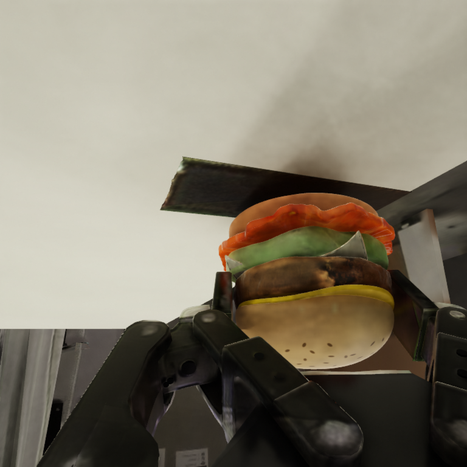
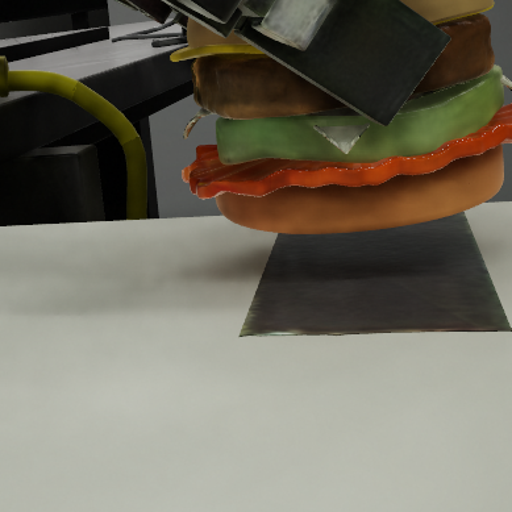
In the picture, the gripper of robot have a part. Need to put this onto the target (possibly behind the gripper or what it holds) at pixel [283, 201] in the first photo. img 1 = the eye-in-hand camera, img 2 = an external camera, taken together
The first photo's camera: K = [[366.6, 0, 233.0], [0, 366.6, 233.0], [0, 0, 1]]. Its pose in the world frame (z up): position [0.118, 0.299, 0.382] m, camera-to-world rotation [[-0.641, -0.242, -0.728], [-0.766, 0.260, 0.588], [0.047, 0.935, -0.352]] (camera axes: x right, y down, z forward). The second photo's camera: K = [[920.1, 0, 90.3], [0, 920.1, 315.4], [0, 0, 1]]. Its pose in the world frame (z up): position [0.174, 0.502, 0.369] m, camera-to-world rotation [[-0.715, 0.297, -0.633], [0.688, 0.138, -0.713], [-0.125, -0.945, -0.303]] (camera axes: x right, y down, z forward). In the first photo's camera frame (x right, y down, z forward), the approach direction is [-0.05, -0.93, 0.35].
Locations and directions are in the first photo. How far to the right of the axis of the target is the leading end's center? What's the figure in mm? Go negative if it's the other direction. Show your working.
Leading end at (299, 226), target at (283, 201)
Gap along the axis ≈ 14.3 mm
Pushed straight on, it lands at (296, 199)
Its miss has a component of 12.5 px to the right
Scale that way ≈ 2.04 px/mm
Offset = 12.5 / 2.04 = 6.1 mm
Answer: 6.1

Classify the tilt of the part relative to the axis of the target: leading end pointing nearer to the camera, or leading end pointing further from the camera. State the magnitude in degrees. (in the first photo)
3 deg further

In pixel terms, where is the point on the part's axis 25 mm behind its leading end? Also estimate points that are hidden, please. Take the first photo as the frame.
(304, 276)

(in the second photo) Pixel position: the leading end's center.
(354, 195)

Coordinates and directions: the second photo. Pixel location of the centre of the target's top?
(370, 255)

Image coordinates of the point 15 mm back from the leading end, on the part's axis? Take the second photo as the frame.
(349, 136)

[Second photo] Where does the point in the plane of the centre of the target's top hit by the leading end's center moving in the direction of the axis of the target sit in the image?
(356, 250)

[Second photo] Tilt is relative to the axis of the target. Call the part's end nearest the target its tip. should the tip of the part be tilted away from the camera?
no
